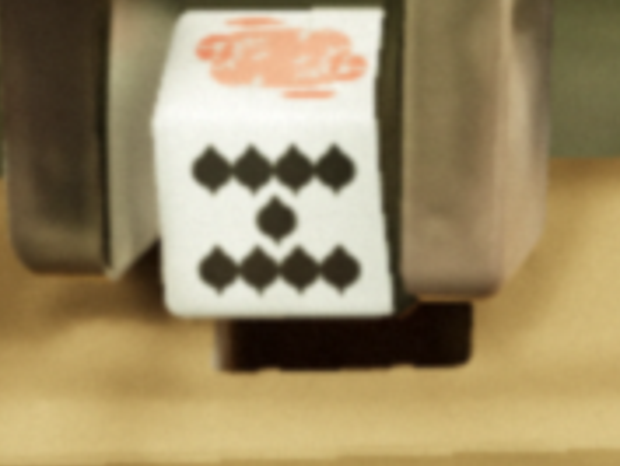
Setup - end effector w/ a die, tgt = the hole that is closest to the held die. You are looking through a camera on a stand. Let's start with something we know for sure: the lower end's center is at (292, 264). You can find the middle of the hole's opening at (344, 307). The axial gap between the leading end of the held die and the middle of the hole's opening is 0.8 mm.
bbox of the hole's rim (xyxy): [209, 242, 474, 375]
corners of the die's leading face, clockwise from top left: (189, 209), (416, 206), (400, 323), (164, 325)
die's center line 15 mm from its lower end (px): (278, 68)
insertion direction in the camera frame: [0.06, 0.86, 0.51]
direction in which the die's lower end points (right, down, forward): [0.06, 0.85, 0.53]
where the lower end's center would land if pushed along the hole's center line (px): (293, 275)
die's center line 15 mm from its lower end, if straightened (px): (278, 66)

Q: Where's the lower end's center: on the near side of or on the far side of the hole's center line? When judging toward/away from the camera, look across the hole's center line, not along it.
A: far side

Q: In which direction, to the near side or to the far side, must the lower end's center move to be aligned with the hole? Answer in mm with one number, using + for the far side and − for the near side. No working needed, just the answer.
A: -5.1

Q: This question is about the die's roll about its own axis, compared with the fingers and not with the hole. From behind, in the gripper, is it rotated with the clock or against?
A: against

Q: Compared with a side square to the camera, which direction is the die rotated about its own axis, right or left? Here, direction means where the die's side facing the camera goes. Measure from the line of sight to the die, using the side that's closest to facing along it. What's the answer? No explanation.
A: left

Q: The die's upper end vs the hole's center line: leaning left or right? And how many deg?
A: 0 degrees

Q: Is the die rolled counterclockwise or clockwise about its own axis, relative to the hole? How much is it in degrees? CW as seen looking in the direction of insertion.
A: clockwise, 3 degrees
